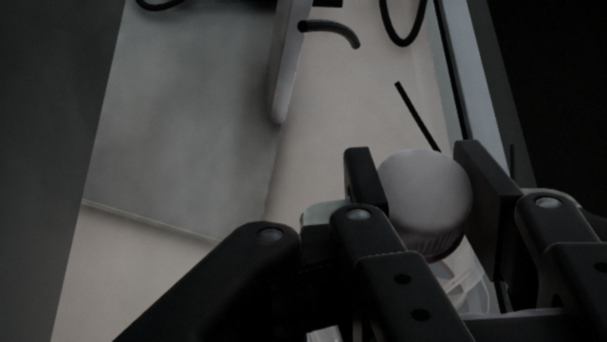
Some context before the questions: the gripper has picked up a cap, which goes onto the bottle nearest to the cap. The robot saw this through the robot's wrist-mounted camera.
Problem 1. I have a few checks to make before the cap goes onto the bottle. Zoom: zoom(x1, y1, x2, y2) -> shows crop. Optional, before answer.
zoom(310, 92, 560, 342)
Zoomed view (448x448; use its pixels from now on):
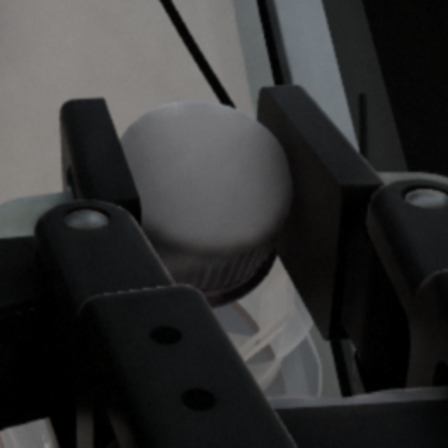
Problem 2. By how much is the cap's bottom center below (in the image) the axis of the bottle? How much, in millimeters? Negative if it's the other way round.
-5.6
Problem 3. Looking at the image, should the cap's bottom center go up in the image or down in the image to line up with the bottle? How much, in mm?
down, 5.6 mm
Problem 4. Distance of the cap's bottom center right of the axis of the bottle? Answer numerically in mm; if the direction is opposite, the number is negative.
-8.3
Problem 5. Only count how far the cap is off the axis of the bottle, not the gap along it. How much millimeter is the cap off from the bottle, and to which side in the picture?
8.3 mm to the left
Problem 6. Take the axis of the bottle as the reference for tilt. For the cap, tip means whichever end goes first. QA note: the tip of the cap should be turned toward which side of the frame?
Left
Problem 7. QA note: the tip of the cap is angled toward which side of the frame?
Right
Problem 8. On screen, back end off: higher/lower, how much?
Higher, 3°
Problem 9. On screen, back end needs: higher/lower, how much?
Lower, 3°
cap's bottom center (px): (186, 227)
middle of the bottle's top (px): (231, 280)
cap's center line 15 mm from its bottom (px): (201, 177)
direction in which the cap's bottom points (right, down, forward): [0.01, 0.54, 0.84]
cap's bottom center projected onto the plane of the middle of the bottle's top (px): (175, 245)
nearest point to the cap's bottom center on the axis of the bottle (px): (244, 263)
